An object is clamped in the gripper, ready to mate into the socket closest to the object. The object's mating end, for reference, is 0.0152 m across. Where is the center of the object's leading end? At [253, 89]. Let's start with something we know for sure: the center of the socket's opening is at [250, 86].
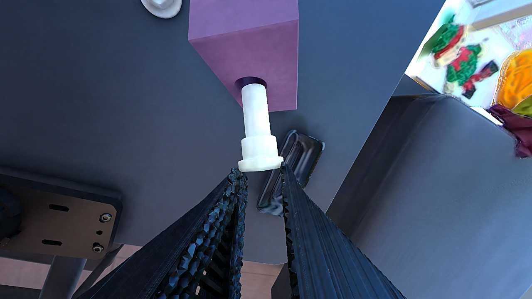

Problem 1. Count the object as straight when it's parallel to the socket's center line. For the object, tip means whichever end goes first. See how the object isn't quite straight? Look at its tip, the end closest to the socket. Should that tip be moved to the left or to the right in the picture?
Right
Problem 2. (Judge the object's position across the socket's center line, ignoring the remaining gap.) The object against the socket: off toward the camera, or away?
toward the camera
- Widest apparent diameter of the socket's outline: 33 px
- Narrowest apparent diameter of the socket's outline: 18 px
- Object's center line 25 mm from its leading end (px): [257, 127]
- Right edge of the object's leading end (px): [265, 88]
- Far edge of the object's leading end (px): [253, 94]
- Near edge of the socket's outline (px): [250, 76]
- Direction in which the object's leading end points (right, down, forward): [-0.11, -0.99, 0.12]
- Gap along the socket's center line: 3.2 mm
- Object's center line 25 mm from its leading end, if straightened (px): [254, 127]
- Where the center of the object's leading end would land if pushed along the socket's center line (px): [253, 84]
